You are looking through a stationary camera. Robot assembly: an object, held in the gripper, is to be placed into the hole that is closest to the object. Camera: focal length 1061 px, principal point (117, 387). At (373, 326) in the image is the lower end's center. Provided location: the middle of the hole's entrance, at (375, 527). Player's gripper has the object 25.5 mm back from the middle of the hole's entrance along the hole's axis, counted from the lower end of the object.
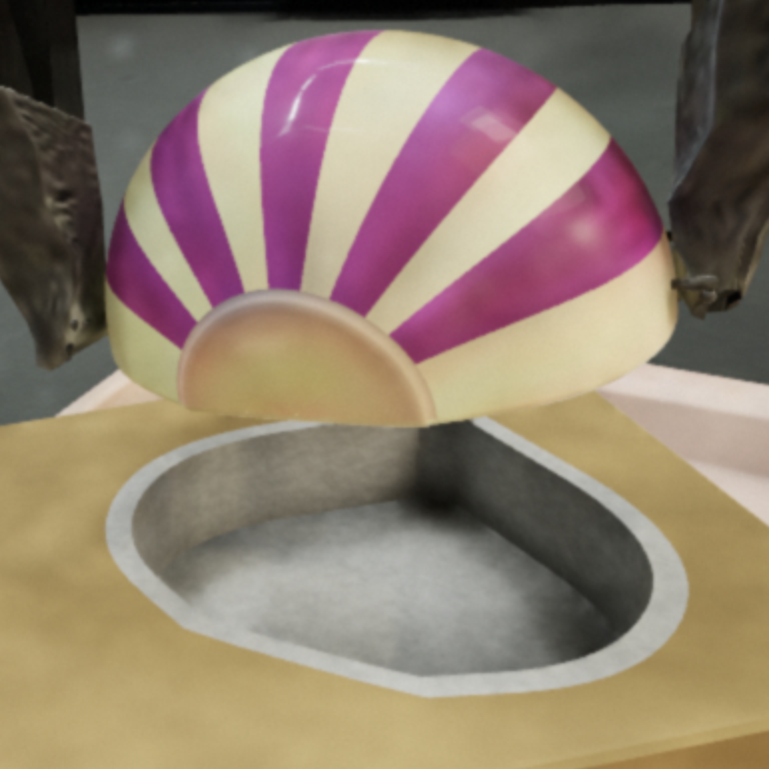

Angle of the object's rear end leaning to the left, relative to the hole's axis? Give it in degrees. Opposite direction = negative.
7
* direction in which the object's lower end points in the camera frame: [0.22, 0.88, 0.43]
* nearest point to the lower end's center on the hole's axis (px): (376, 325)
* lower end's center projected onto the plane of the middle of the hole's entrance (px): (372, 528)
